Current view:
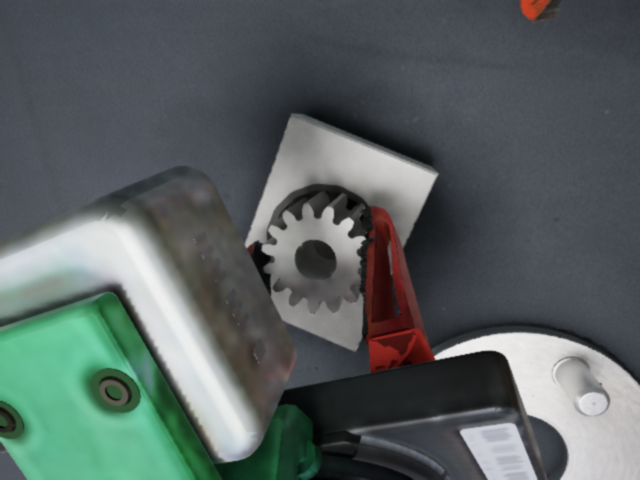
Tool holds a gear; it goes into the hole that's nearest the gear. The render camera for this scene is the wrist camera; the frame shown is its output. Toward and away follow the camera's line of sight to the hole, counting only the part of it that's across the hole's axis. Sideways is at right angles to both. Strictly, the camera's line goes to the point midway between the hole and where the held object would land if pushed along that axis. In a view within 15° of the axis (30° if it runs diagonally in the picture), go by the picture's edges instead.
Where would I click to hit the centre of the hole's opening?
[323, 242]
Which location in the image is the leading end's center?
[330, 241]
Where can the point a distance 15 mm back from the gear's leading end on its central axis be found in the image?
[322, 252]
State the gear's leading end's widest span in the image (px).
102 px
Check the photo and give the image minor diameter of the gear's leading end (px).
95 px
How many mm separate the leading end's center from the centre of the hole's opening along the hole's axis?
4.7 mm
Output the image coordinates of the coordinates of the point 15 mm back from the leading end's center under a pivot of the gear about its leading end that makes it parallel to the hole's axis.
[326, 251]
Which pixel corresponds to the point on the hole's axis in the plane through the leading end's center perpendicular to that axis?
[322, 244]
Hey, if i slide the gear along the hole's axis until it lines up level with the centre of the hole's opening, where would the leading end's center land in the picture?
[331, 239]
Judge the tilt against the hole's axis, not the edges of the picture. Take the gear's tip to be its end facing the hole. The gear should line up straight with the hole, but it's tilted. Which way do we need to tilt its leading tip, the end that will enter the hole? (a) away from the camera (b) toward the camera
a
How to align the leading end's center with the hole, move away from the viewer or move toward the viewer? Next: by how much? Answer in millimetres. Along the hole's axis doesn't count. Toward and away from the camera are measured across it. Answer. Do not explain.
Away, 2.8 mm
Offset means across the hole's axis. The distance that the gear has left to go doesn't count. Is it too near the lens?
Yes
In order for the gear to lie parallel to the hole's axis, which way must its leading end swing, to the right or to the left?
Left
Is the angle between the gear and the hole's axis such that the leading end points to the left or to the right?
Right
